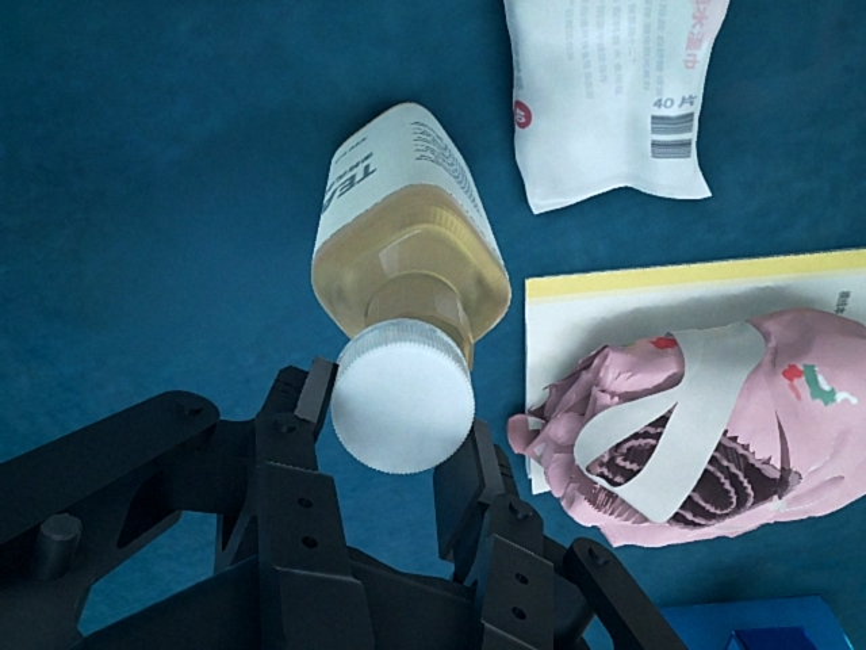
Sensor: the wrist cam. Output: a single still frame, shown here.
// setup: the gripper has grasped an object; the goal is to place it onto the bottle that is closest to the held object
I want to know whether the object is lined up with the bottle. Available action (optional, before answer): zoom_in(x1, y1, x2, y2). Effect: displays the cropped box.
zoom_in(260, 220, 540, 500)
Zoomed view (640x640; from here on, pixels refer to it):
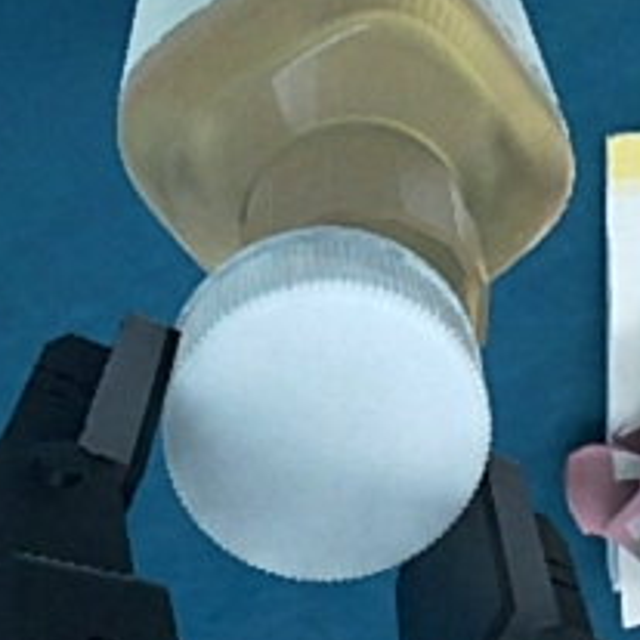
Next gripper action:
Tilt the object's rear end 15° further from the camera, pivoting on its leading end. Move the object 5 mm to the right and 1 mm nearer to the camera. Then push it straight on.
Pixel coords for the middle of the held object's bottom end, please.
(324, 377)
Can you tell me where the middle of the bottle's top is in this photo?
(364, 317)
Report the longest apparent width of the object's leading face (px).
314
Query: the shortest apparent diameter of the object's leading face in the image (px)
292
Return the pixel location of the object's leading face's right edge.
(480, 366)
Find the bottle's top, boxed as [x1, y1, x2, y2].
[237, 208, 489, 417]
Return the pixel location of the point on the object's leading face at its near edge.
(313, 225)
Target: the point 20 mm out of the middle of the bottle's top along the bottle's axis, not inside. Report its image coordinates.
(372, 415)
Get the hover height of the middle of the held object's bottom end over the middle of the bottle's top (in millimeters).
11
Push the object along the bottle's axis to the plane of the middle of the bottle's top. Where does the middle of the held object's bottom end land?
(321, 327)
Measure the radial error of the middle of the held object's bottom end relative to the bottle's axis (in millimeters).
6
